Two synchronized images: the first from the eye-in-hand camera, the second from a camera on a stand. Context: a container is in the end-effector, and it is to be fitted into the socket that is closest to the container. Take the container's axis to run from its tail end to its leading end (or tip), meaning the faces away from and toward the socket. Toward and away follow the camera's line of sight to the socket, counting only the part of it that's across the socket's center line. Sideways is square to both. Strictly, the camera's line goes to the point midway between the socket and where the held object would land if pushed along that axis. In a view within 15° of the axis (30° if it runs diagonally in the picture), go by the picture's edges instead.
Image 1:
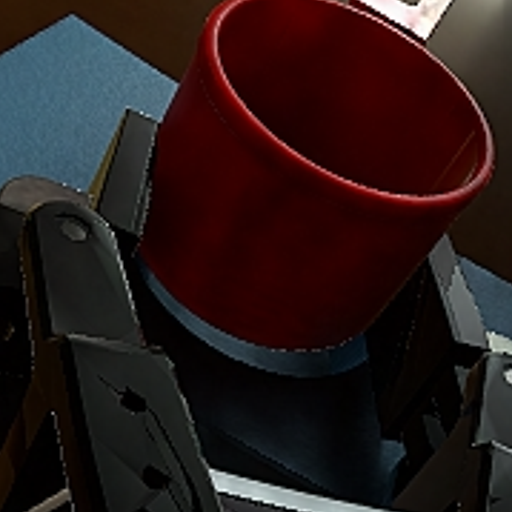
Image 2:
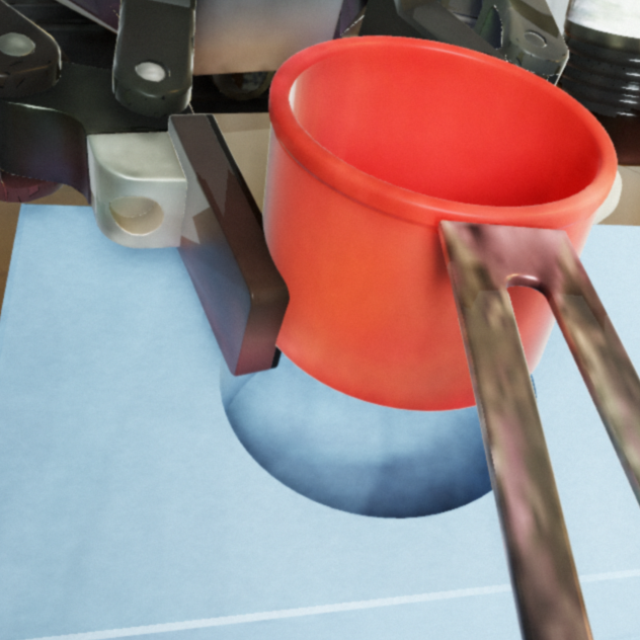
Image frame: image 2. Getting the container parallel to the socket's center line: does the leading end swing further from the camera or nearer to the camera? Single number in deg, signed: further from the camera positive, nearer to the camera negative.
6

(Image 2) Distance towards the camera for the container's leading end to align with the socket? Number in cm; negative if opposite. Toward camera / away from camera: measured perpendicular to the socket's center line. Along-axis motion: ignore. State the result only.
0.80
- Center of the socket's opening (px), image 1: (262, 260)
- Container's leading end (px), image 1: (261, 237)
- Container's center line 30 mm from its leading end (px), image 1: (338, 116)
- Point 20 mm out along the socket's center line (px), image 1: (313, 187)
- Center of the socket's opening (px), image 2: (385, 377)
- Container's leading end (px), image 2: (405, 306)
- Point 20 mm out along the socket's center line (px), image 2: (405, 296)
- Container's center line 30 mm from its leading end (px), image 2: (441, 152)
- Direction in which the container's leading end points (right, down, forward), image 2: [-0.23, 0.74, 0.64]
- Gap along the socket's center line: 0.99 cm
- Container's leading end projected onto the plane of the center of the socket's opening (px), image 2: (395, 344)
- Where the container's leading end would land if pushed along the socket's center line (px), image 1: (236, 273)
